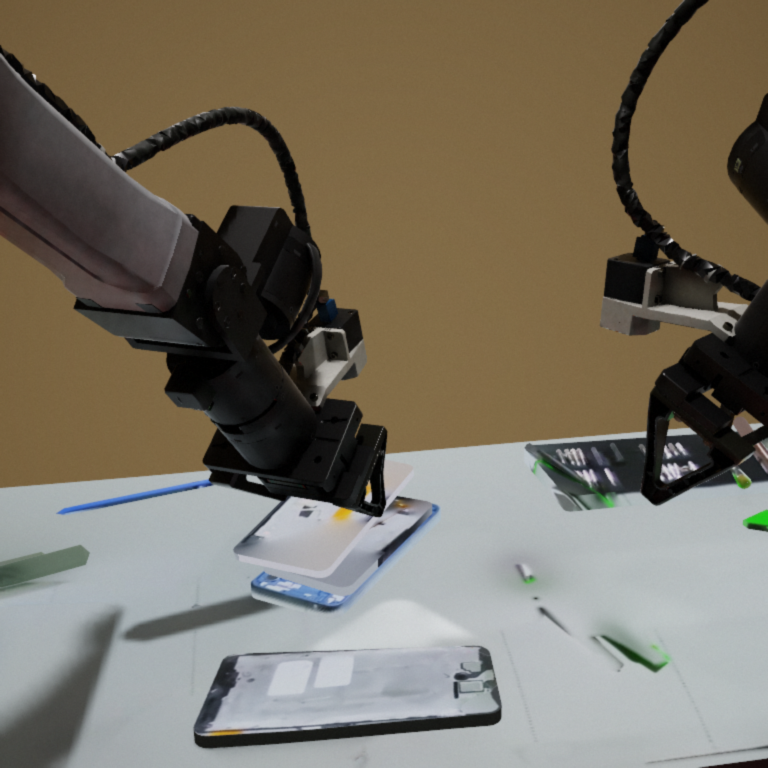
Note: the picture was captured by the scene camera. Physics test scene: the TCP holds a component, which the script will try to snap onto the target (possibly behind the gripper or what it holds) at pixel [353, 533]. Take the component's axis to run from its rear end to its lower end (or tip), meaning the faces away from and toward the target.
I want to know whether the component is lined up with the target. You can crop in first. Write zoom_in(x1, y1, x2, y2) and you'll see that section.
zoom_in(110, 360, 500, 750)
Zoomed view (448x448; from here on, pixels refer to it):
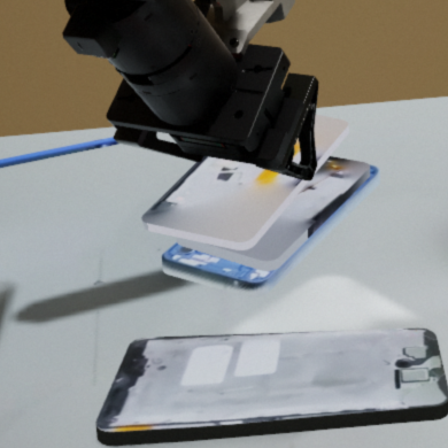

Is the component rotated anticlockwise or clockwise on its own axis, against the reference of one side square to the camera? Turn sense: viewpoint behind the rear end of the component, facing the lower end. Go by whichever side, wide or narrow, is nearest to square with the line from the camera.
clockwise

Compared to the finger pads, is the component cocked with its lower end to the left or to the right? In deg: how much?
Hard to tell from this view: probably between 21° left and 12° right. A closer look or another angle would help.

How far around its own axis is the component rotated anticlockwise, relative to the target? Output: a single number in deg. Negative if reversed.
1

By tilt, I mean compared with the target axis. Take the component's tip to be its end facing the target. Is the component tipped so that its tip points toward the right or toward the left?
Its tip points toward the right.

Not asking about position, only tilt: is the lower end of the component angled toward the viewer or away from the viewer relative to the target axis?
away

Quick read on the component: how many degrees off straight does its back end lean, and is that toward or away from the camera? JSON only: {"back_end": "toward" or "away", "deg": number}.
{"back_end": "toward", "deg": 6}

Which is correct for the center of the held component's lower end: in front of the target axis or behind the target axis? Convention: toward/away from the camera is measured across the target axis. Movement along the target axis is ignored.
behind

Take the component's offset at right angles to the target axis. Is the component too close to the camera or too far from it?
Too far

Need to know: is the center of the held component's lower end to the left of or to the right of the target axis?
left

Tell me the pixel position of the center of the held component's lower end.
[253, 174]

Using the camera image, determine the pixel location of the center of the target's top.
[279, 199]

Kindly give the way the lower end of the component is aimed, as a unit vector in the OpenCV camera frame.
[0.13, 0.90, 0.42]

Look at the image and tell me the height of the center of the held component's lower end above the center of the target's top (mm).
15

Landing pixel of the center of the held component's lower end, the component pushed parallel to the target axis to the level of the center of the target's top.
[254, 194]

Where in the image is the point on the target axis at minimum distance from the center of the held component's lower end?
[278, 178]

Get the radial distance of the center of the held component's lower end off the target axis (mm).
18
